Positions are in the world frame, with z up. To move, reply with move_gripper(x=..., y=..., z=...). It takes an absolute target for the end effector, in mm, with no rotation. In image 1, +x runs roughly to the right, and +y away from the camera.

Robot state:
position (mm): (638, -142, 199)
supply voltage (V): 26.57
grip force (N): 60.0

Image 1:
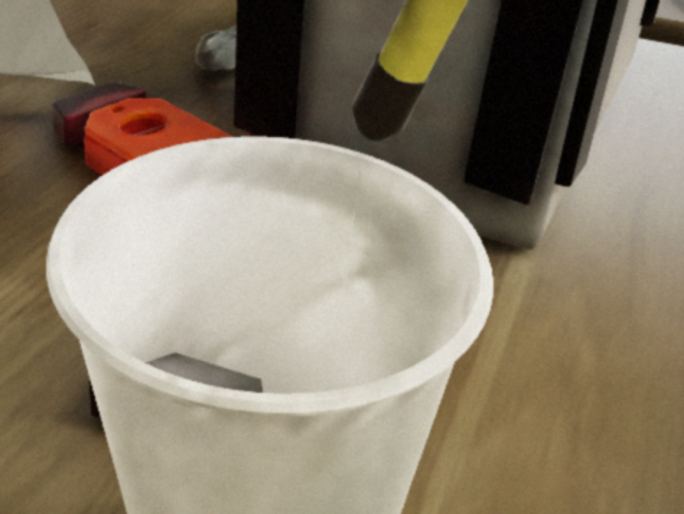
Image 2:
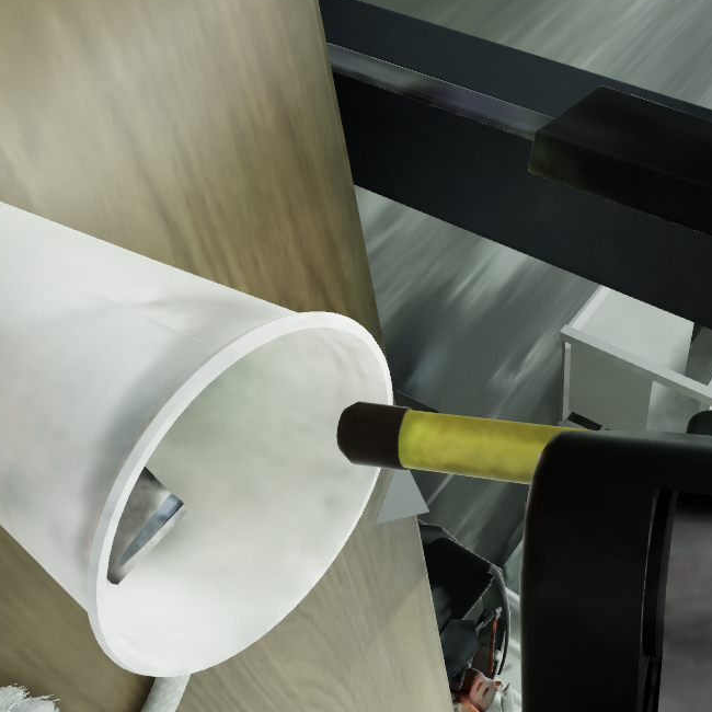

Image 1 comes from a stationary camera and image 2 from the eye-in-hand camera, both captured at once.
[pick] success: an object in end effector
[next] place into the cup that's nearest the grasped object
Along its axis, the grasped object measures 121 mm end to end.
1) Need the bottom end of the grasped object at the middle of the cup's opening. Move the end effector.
move_gripper(x=618, y=-160, z=181)
